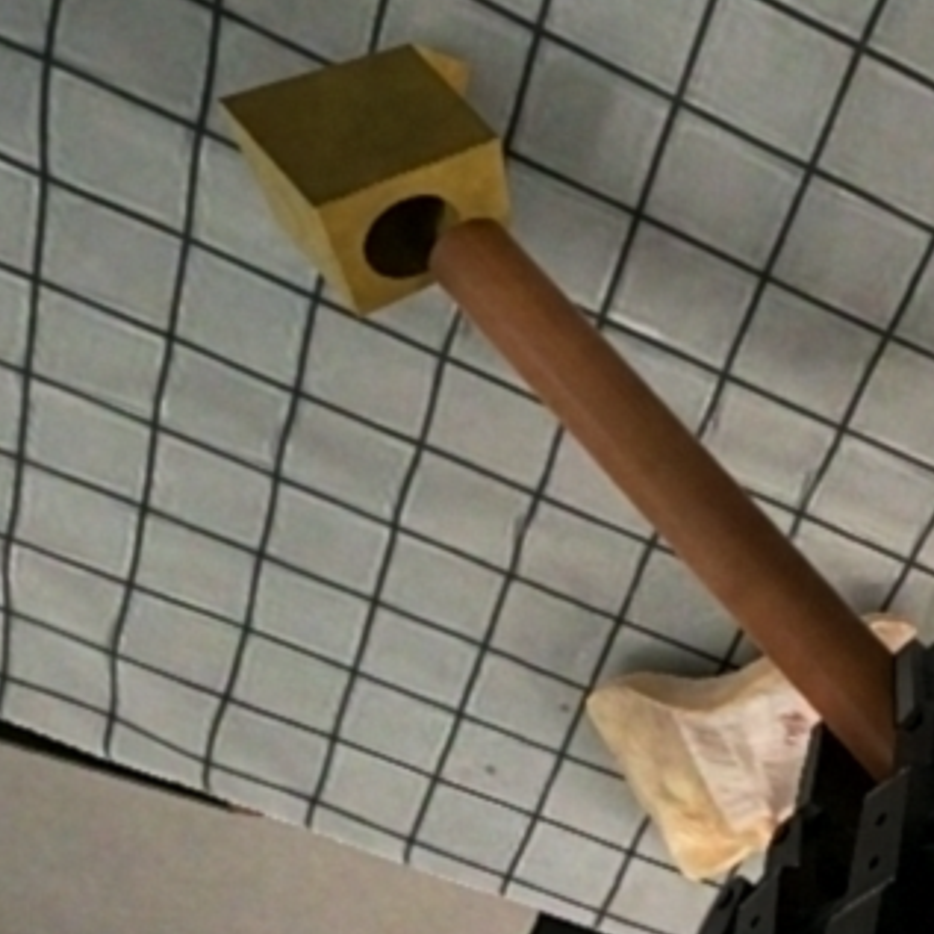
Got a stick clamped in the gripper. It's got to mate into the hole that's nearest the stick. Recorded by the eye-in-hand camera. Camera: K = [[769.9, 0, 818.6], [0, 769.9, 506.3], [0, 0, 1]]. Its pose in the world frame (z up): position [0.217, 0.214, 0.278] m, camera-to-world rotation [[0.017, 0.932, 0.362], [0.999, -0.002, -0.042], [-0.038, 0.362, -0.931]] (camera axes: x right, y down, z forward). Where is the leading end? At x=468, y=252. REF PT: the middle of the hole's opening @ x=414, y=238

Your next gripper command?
Move the stick 8.7 mm left and 17.7 mm closer to the camera. Then slide it straight in.
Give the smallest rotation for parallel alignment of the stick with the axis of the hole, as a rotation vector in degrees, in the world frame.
[0, 0, 0]
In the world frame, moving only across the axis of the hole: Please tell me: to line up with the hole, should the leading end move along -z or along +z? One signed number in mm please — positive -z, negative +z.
-18.3
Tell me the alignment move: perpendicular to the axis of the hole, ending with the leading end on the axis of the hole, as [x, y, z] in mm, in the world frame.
[-4.6, -5.7, 18.3]
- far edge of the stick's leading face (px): x=487, y=273
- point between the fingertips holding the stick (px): x=889, y=716
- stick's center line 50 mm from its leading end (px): x=574, y=369
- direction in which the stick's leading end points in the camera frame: [-0.67, -0.72, 0.15]
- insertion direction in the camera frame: [-0.68, -0.72, 0.15]
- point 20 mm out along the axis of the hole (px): x=459, y=287
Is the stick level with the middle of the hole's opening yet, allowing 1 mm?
yes
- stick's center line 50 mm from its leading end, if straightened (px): x=575, y=368
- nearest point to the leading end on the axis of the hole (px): x=414, y=238
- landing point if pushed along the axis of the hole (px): x=468, y=252
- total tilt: 0.5°
